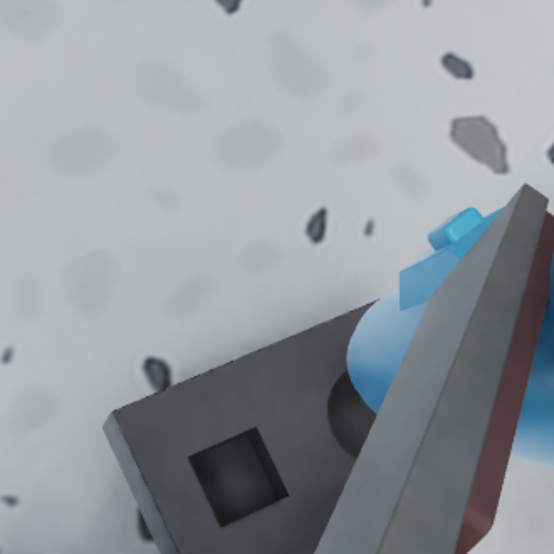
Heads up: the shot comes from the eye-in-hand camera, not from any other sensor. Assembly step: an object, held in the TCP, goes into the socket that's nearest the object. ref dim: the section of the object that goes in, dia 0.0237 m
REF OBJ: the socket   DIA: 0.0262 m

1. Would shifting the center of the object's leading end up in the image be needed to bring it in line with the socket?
No
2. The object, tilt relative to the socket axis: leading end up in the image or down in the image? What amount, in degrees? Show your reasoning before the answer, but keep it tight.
Leading end at [396, 359]
10 mm back along its center line: [406, 358]
If it were straight, that would be at [411, 348]
The difference has a component of 10.5 px down in the image
At about 4.52 px/mm, that's 10.5 / 4.52 = 2.3 mm
Its rear end leans asin(2.3 / 10) = 13° that way, so its leading end points up in the image
=> Up, 13°
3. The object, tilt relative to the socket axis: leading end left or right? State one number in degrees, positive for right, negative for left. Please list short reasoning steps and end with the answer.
Leading end at [396, 359]
10 mm back along its center line: [406, 358]
If it were straight, that would be at [411, 348]
The difference has a component of 4.8 px left
At about 4.44 px/mm, that's 4.8 / 4.44 = 1.1 mm
Its rear end leans asin(1.1 / 10) = 6° that way, so its leading end points right
=> 6
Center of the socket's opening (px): [378, 413]
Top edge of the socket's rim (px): [377, 361]
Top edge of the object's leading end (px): [398, 308]
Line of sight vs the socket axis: 22°
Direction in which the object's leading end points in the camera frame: [-0.19, 0.01, 0.98]
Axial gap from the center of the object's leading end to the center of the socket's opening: 39.3 mm
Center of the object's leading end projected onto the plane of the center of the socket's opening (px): [344, 398]
